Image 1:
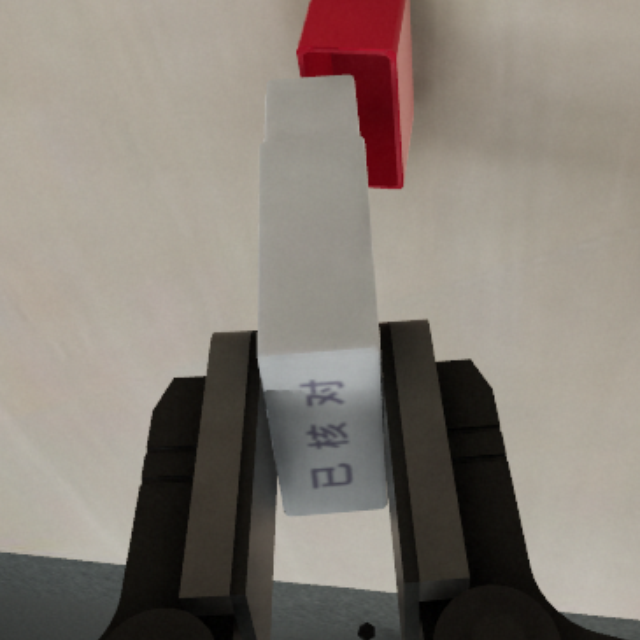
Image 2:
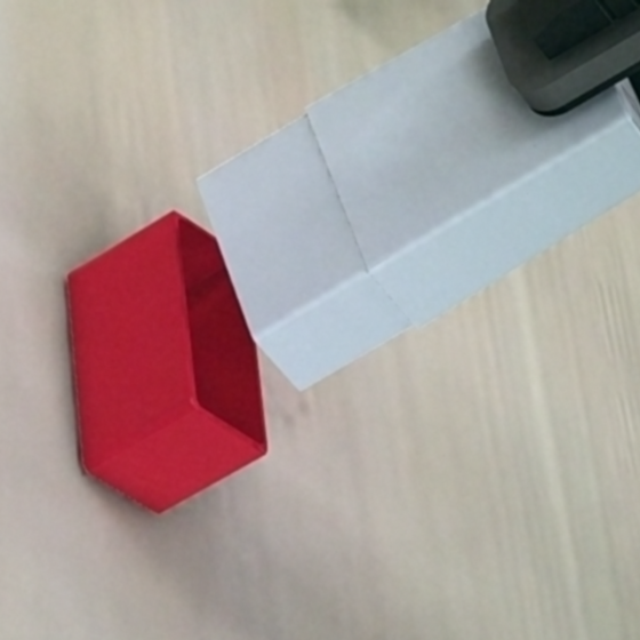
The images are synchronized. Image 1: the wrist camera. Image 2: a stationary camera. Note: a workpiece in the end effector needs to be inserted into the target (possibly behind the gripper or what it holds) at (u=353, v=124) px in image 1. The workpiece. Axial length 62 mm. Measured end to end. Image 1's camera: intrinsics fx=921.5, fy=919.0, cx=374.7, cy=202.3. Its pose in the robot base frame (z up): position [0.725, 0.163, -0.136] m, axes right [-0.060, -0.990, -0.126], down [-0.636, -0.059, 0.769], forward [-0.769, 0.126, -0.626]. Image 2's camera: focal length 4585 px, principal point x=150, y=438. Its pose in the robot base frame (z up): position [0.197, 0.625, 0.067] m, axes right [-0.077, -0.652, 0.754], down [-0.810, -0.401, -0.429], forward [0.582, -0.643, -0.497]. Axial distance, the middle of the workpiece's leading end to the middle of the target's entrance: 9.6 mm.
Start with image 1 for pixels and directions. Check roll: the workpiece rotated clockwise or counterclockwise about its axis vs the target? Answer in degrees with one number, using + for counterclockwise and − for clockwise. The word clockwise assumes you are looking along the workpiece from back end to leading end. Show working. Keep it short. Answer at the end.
Across its leading end, its midline runs from x=276, y=162 to x=358, y=156
Matched to the target, that would run from x=276, y=162 to x=358, y=155
So it's rolled about 1° clockwise
Final answer: -1

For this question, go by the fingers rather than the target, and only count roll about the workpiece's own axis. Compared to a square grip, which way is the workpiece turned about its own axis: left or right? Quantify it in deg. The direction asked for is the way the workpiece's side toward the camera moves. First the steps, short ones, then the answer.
Across its leading end, its midline runs from x=276, y=162 to x=358, y=156
Square in the fingers, that would run from x=276, y=162 to x=358, y=156
So it's rolled about 0°
Final answer: 0°

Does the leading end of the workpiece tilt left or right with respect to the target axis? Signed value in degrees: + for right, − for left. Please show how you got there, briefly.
Leading end at x=317, y=159
50 mm back along its center line: x=325, y=369
If it were straight, that would be at x=261, y=410
The difference has a component of 53.6 px right
At about 7.01 px/mm, that's 53.6 / 7.01 = 7.6 mm
Its back end leans asin(7.6 / 50) = 9° that way, so its leading end points left
Final answer: -9

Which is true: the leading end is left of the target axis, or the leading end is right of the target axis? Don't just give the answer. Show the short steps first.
Leading end at x=317, y=159, target at x=353, y=124
Gap along the axis ≈ 9.6 mm
Pushed straight in, it lands at x=325, y=121
Its miss has a component of 27.6 px left
Scale that way ≈ 5.35 px/mm
Offset = 27.6 / 5.35 = 5.2 mm
Final answer: Left

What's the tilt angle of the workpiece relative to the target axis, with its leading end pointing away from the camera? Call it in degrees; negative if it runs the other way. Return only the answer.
14

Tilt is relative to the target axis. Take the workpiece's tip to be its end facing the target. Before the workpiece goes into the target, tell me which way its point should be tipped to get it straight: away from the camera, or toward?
Toward
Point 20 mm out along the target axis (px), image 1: x=337, y=206
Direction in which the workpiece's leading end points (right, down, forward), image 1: [-0.07, -0.62, 0.78]
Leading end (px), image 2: x=247, y=284
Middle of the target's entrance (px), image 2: x=220, y=330
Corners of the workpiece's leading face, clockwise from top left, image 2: x=194, y=177, x=242, y=232, x=301, y=393, x=252, y=339
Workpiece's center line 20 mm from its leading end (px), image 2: x=364, y=215
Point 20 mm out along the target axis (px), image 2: x=325, y=269
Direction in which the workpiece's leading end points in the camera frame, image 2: [-0.84, 0.49, 0.23]
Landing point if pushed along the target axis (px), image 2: x=197, y=313
